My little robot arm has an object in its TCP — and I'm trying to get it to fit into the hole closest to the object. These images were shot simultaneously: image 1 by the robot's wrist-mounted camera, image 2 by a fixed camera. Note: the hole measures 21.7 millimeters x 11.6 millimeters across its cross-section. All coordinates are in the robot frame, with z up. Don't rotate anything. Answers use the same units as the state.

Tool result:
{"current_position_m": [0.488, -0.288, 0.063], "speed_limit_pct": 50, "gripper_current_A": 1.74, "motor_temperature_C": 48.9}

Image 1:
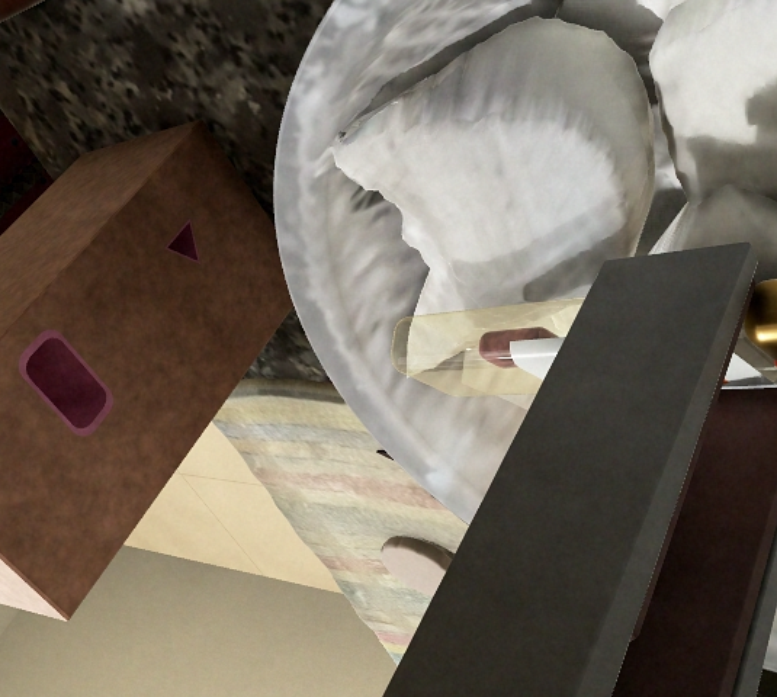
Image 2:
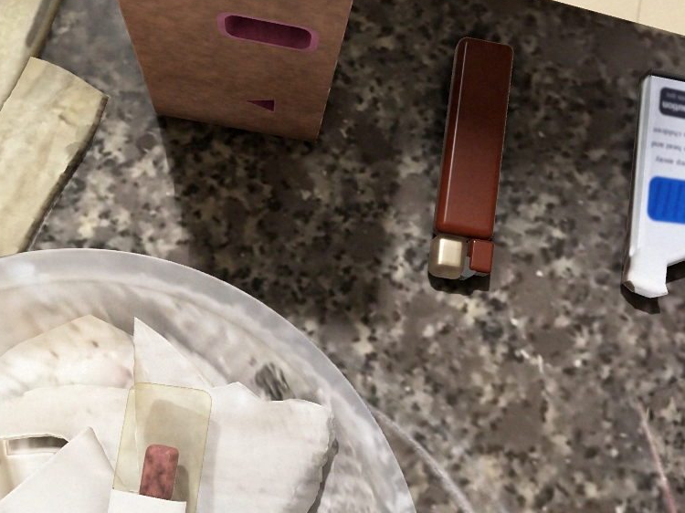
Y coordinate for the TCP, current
-0.288 m
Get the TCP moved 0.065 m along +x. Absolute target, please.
[0.553, -0.288, 0.063]
